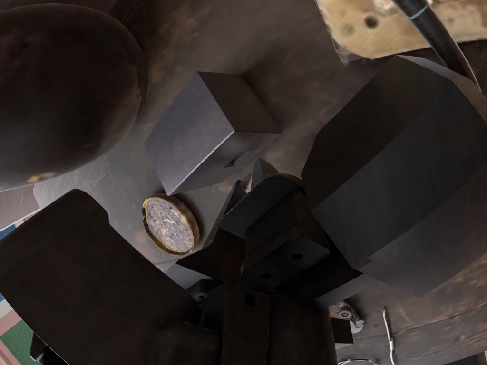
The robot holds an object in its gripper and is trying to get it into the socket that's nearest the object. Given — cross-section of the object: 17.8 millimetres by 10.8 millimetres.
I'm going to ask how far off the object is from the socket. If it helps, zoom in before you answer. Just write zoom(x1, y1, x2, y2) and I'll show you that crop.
zoom(190, 110, 290, 210)
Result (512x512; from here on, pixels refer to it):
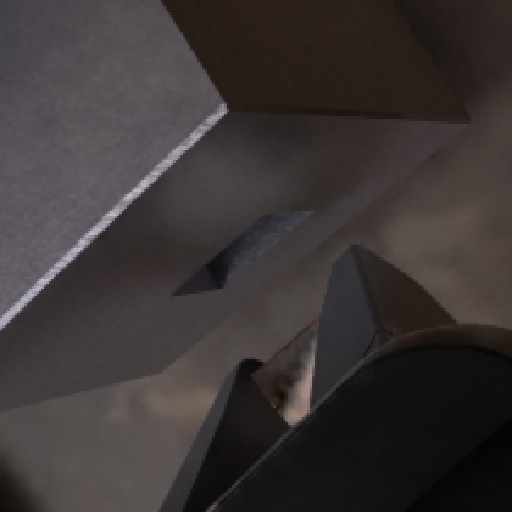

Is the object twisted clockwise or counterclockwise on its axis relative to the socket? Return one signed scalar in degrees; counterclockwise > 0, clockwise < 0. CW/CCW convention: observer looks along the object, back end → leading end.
-10

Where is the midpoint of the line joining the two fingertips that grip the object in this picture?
(322, 337)

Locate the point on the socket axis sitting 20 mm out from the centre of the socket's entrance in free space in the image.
(320, 387)

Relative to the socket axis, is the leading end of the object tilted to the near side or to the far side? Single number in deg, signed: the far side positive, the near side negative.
-3

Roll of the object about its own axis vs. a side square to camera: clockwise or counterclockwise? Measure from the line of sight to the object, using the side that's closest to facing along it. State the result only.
counterclockwise

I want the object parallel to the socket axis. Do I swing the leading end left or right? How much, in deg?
8° right

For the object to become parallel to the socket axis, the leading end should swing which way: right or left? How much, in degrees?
8° right

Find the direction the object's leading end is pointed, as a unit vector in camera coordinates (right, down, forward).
[-0.61, -0.78, 0.12]

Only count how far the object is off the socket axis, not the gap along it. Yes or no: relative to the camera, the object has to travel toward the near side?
No

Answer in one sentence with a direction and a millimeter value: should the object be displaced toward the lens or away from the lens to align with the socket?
It should be displaced 2.3 mm away from the lens.

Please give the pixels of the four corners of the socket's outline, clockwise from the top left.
(167, 297), (264, 214), (315, 210), (220, 288)

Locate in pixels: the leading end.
(316, 325)
